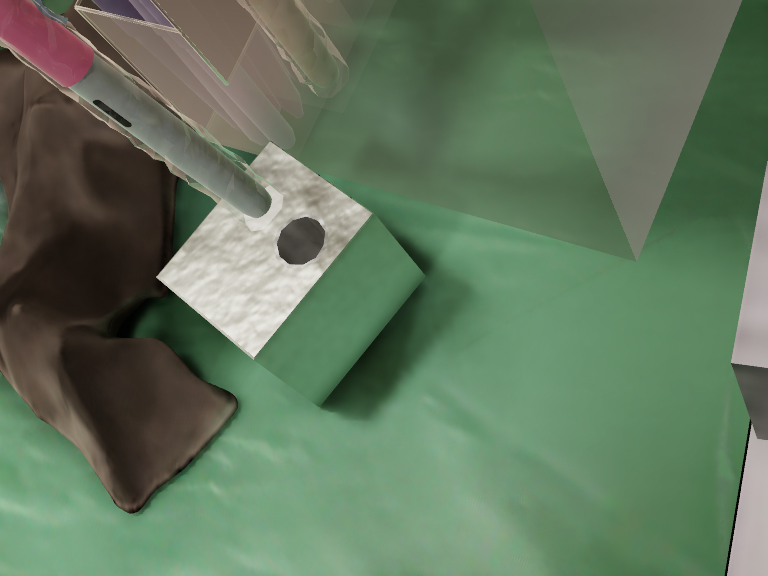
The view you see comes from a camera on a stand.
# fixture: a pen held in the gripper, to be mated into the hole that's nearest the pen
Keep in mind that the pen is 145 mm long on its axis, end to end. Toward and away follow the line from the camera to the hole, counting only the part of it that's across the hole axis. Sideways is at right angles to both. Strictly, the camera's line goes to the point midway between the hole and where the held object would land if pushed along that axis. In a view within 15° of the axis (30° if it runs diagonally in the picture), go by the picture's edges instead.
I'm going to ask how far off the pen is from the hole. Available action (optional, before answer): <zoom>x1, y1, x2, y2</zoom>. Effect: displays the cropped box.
<zoom>70, 10, 370, 310</zoom>
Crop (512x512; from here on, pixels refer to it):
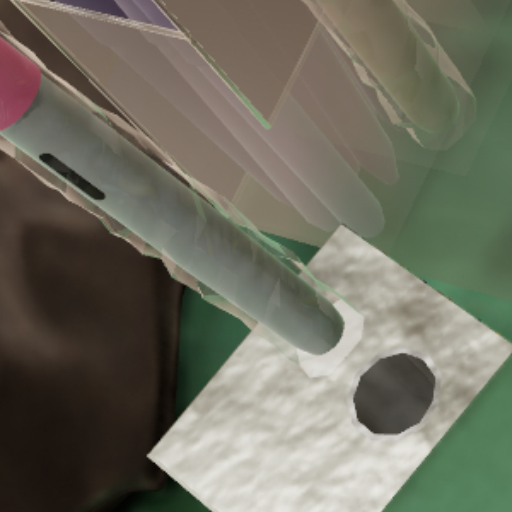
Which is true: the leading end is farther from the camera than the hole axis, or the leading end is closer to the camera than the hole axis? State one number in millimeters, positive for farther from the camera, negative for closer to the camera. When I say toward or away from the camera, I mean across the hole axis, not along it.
+3
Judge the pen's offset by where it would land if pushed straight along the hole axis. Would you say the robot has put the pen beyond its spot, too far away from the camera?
Yes
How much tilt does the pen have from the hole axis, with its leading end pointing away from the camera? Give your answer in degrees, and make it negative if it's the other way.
-16
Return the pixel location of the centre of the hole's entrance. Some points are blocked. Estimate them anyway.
(394, 394)
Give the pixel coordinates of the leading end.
(330, 338)
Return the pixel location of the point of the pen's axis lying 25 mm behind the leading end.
(240, 270)
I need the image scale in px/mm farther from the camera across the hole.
4.2
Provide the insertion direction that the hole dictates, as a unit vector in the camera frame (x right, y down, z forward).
[0.34, 0.36, 0.87]
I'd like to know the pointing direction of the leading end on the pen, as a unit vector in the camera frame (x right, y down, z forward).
[0.57, 0.43, 0.70]
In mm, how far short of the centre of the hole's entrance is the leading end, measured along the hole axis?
24 mm
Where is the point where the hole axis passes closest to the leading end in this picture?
(342, 342)
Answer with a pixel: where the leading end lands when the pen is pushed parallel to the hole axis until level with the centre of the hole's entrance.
(382, 389)
